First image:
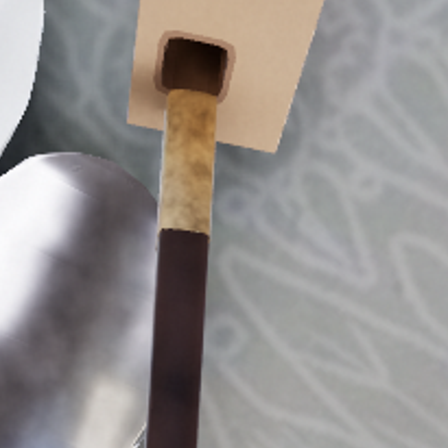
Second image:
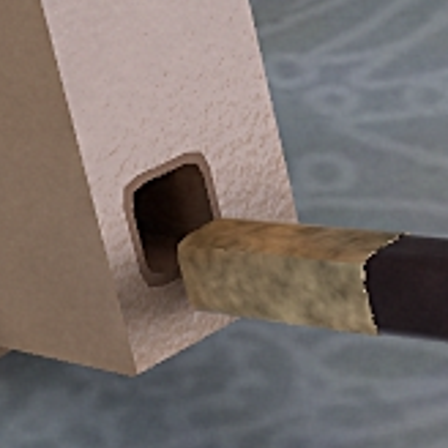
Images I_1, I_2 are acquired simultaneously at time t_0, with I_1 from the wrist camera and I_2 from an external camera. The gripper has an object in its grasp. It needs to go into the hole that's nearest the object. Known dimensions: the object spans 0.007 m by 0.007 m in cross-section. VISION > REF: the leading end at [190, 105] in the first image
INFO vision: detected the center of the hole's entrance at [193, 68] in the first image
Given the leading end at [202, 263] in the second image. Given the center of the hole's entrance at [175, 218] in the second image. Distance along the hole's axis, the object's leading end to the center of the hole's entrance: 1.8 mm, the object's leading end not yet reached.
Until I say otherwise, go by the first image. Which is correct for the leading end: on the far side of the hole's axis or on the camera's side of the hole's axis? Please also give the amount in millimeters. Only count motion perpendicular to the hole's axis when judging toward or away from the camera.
Far side, 4 mm
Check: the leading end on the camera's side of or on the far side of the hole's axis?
Far side
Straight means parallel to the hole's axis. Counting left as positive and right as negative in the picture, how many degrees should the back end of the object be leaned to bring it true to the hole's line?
3.1°
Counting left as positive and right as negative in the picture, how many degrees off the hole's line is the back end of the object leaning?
-3.1°
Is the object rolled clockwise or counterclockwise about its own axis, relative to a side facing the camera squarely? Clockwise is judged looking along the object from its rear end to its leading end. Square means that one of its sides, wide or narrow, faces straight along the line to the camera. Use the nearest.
Clockwise
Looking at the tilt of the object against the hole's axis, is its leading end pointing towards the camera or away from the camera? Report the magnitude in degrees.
0.0 degrees
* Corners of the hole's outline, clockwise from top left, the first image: [166, 34], [231, 48], [219, 100], [158, 88]
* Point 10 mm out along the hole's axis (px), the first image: [186, 132]
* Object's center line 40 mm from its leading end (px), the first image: [175, 369]
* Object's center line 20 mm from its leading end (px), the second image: [376, 282]
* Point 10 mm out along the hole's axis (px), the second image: [252, 228]
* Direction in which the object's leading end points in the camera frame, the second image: [-0.68, -0.07, 0.73]
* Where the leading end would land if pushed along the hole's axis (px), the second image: [189, 261]
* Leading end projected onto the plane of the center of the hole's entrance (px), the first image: [192, 94]
